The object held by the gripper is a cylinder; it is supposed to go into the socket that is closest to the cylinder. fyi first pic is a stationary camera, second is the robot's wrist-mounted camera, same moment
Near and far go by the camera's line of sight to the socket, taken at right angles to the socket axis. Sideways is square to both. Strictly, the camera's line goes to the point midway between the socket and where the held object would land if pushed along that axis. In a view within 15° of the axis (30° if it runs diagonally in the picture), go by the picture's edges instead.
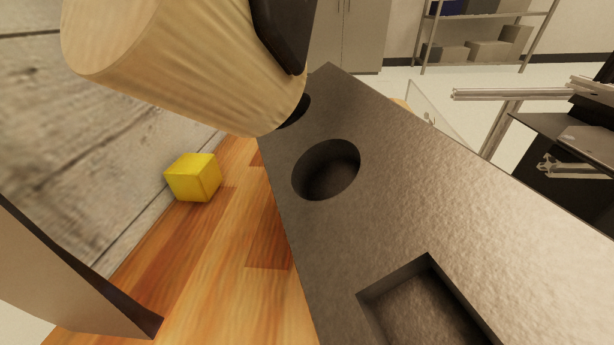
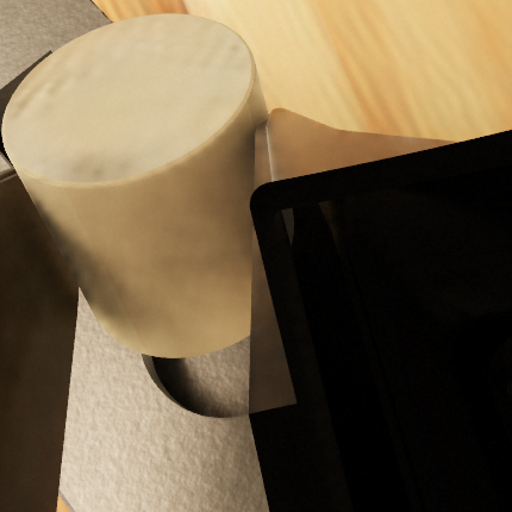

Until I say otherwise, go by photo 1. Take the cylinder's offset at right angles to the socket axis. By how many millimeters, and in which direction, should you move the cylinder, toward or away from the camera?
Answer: 2.5 mm away from the camera
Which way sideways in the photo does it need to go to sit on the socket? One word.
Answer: right
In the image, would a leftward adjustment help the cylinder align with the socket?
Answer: No
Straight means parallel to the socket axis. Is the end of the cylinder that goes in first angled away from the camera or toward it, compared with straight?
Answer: away
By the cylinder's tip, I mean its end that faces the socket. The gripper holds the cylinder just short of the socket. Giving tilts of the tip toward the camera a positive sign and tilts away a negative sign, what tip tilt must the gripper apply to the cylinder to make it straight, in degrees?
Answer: +27°
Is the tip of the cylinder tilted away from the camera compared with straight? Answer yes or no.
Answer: yes
